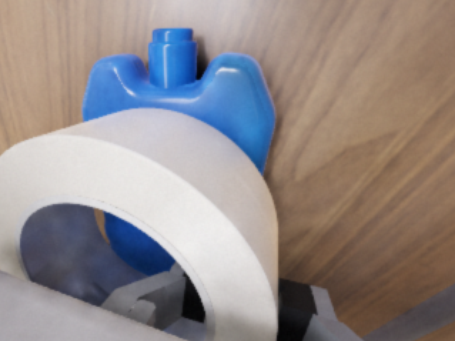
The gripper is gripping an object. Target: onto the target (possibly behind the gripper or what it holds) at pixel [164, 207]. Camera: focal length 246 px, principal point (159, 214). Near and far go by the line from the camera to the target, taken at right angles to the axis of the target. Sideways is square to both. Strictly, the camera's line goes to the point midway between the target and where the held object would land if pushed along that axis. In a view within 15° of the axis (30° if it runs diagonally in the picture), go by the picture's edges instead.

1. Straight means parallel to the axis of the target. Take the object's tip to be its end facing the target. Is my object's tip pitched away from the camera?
Yes.
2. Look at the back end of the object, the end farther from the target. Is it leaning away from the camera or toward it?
Toward it
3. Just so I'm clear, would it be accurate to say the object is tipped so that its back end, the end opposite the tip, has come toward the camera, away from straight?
Yes
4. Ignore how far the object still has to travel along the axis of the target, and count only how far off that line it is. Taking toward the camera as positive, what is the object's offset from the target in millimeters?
-9.4 mm
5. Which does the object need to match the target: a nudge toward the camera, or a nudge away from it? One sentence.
It needs a nudge toward the camera.
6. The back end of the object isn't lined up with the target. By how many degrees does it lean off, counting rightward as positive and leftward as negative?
-4°
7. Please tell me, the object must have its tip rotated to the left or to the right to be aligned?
To the left.
